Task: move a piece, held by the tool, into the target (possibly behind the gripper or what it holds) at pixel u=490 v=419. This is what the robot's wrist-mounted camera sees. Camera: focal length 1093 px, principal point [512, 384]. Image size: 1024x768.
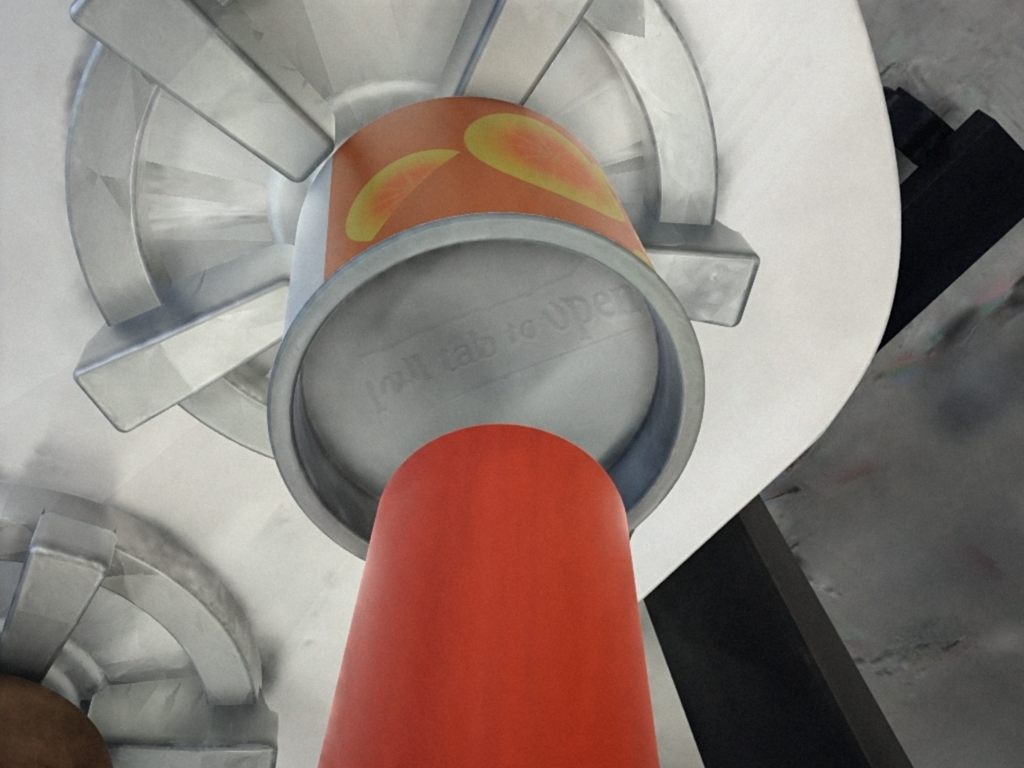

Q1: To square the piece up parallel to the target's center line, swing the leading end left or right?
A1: left

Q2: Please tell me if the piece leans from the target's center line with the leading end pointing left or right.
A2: right

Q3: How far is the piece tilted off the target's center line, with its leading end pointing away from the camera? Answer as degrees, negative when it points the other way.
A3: 6

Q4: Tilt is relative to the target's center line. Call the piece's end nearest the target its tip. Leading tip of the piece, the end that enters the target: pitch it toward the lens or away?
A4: Toward the lens

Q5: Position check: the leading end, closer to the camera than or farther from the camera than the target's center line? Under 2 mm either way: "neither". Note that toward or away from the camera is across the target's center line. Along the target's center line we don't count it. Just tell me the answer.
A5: farther

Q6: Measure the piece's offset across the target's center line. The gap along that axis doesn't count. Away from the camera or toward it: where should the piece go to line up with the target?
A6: Toward it

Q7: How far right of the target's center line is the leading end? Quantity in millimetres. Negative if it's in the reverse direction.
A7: -2

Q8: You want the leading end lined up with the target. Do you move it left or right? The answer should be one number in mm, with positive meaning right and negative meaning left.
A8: 2
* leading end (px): [501, 526]
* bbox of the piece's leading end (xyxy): [378, 419, 625, 622]
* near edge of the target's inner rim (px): [454, 243]
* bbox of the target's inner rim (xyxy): [294, 240, 681, 567]
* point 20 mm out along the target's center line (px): [508, 500]
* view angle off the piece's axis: 35°
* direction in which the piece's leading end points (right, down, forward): [0.02, -0.47, 0.88]
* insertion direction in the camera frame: [-0.14, -0.52, 0.84]
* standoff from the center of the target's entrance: 19 mm
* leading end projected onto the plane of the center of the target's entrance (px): [485, 446]
